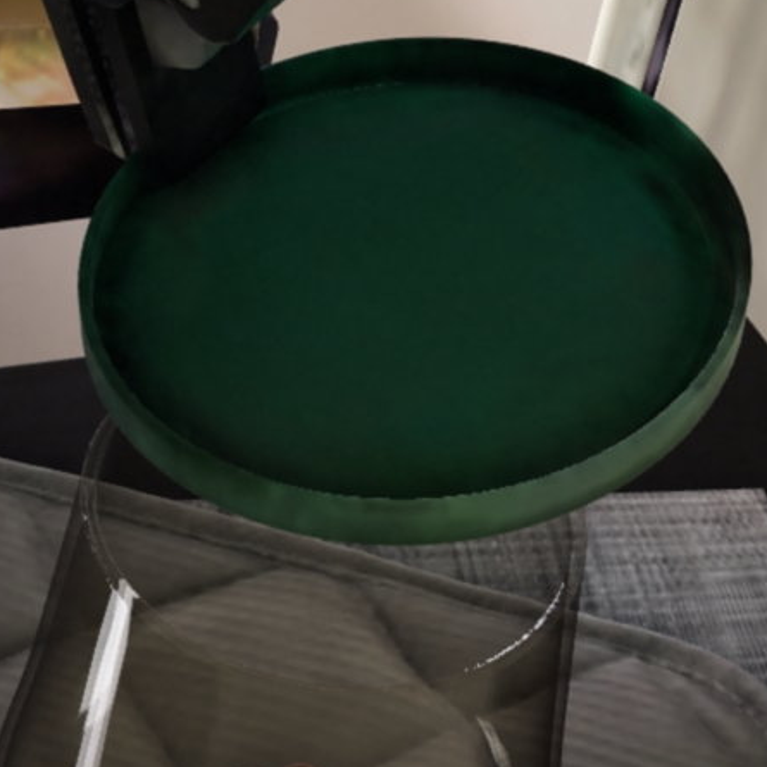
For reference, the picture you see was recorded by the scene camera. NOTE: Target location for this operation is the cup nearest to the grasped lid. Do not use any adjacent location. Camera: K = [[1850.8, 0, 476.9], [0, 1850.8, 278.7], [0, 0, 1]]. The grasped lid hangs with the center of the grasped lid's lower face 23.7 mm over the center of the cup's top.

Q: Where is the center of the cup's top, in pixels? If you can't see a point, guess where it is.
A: [339, 494]
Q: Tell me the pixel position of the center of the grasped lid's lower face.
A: [416, 279]
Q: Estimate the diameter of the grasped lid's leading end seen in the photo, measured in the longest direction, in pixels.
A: 666
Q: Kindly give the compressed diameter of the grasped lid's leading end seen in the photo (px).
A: 471
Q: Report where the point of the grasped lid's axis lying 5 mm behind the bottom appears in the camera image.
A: [415, 253]
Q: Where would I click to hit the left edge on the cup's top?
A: [85, 443]
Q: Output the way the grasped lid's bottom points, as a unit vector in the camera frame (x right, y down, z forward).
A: [-0.01, 0.71, 0.71]
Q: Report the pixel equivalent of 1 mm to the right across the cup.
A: 7.3
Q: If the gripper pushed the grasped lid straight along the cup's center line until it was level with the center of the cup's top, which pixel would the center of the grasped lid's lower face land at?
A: [389, 406]
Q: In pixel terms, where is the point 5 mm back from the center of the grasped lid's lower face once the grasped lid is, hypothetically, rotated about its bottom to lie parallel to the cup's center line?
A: [422, 251]
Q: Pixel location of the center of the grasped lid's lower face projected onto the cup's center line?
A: [365, 364]
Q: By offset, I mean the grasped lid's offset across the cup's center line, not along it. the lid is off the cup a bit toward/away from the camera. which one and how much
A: away, 19.9 mm
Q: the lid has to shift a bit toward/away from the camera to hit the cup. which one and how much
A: toward, 19.9 mm
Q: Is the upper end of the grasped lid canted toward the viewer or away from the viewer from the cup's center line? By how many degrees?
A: 9 deg toward
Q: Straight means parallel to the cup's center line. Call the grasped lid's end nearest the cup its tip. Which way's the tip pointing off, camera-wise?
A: Away from the camera.
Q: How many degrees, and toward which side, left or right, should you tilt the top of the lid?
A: 9 degrees, right
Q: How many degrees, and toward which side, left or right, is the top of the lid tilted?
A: 9 degrees, left
